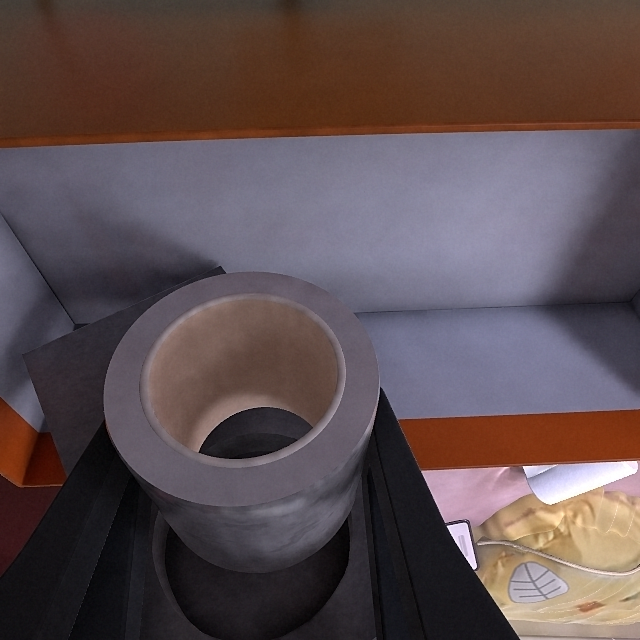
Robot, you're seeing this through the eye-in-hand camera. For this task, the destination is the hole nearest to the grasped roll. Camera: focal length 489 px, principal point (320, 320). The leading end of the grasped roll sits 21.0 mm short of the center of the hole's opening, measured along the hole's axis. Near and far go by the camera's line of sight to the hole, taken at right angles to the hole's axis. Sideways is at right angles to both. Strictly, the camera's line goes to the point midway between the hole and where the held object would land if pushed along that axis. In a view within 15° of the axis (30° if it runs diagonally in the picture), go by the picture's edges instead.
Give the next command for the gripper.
Shift the grasped roll 5.6 mm to the left and 5.8 mm nearer to the camera. Then push it straight in.
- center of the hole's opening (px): (254, 524)
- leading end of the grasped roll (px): (261, 467)
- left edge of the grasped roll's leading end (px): (163, 500)
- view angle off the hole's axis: 16°
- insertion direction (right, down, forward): [-0.01, 0.61, 0.79]
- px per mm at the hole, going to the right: 4.0
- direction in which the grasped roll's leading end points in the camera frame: [-0.02, 0.62, 0.78]
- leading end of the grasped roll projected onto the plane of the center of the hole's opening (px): (268, 496)
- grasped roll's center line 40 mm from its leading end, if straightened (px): (241, 379)
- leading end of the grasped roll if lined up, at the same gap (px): (244, 498)
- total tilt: 1°
